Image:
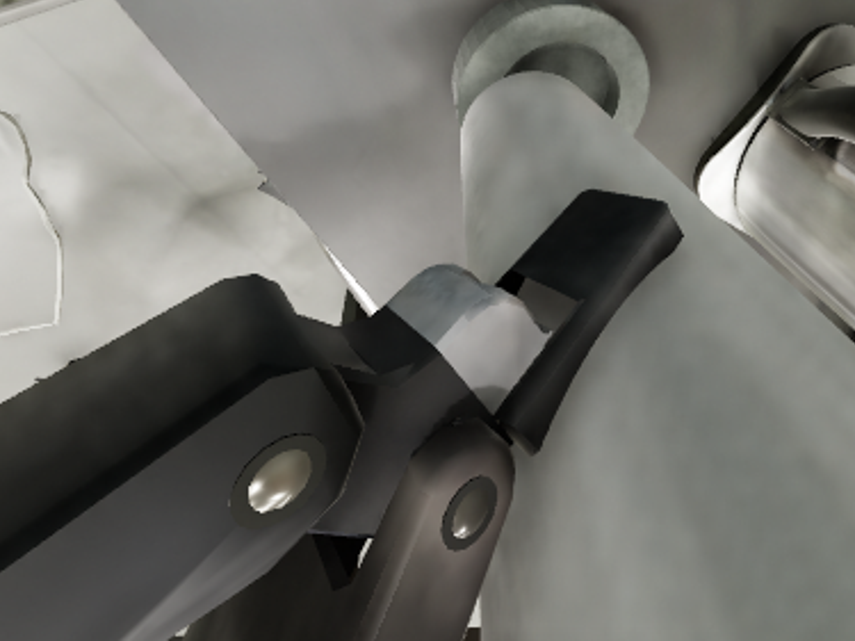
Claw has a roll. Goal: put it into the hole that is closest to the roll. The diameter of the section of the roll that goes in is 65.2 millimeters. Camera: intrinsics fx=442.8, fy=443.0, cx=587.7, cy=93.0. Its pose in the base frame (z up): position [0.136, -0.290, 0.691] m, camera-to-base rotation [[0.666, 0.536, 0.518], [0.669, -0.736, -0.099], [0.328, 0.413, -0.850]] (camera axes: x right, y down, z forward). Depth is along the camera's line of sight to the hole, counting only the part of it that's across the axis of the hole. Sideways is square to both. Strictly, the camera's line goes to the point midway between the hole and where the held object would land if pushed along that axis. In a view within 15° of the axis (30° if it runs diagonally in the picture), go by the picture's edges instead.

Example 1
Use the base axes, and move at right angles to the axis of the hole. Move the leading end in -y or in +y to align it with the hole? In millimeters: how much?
+y, 18.4 mm
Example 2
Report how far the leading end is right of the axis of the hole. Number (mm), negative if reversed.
-20.3
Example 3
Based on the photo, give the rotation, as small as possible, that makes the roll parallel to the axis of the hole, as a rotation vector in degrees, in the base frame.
[5, 9, 0]
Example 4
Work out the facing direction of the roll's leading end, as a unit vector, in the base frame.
[0.16, -0.09, -0.98]
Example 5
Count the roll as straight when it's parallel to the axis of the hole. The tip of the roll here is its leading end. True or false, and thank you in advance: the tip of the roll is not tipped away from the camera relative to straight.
False
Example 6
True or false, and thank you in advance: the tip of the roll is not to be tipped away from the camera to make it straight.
True
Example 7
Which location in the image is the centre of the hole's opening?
(560, 103)
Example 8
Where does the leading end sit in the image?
(531, 137)
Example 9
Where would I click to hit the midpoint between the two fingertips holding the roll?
(700, 304)
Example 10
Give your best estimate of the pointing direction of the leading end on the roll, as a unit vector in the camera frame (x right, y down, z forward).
[-0.28, -0.25, 0.93]
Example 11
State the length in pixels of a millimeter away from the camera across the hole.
1.7
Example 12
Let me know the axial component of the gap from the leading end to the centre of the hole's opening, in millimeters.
17.6 mm
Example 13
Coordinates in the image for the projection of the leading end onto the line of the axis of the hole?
(570, 118)
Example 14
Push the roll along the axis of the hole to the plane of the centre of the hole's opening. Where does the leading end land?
(524, 120)
